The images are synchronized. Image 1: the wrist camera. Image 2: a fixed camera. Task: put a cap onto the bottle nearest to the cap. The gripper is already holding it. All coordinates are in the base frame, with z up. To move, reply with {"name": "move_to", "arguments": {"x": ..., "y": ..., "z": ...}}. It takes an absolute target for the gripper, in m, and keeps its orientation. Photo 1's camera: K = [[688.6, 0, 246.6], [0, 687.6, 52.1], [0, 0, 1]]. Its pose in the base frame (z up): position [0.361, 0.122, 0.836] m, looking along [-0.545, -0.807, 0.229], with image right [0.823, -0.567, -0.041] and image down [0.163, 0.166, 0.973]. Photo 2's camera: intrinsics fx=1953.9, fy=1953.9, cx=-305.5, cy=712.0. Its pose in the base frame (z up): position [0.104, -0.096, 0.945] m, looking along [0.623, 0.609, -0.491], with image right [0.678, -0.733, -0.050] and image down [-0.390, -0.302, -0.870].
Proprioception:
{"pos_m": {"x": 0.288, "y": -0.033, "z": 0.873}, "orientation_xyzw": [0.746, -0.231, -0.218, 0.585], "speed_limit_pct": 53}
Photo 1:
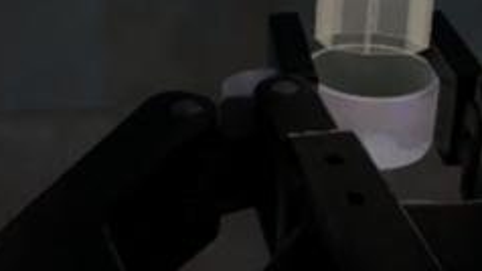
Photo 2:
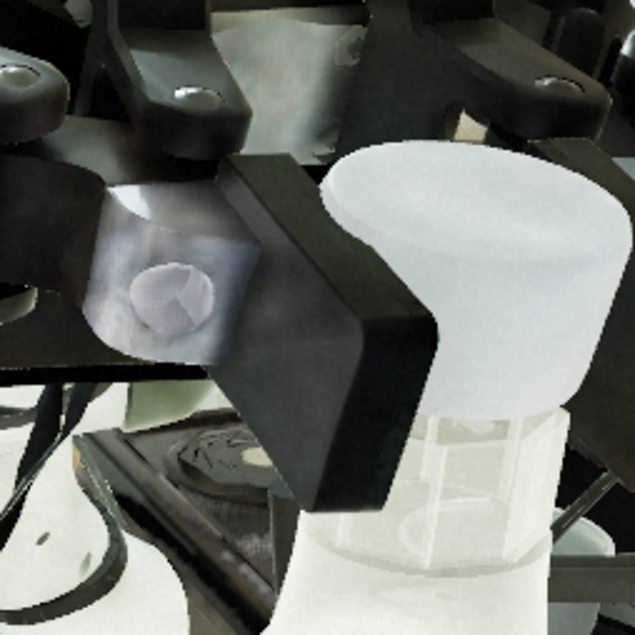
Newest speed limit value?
53%
